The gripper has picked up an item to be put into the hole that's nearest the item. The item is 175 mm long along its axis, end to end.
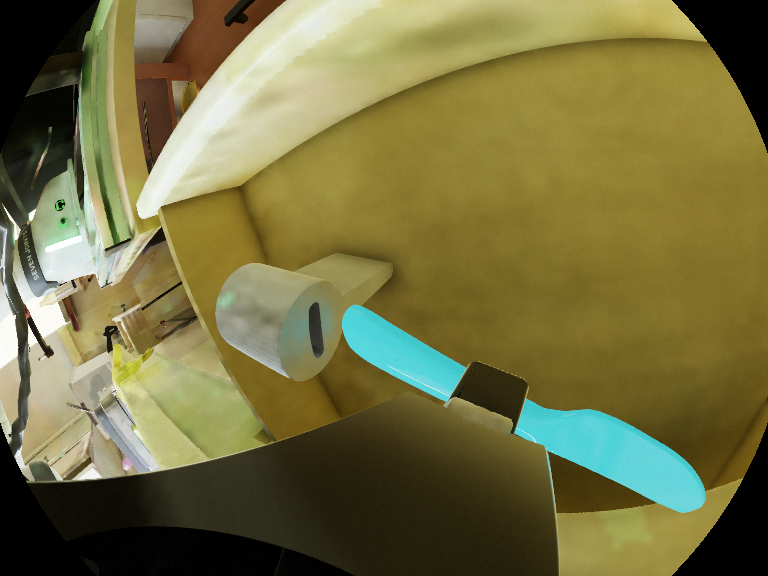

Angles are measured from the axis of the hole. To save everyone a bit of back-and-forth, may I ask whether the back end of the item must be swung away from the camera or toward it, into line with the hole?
Away

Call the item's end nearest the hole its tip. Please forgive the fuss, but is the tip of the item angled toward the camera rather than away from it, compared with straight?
No

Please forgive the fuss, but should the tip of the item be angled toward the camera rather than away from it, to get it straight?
Yes

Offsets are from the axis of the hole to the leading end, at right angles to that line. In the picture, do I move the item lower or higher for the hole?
Move it lower in the picture.

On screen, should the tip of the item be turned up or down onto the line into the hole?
down

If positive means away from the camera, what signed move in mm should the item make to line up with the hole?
-12 mm

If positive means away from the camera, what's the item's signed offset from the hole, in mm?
+12 mm
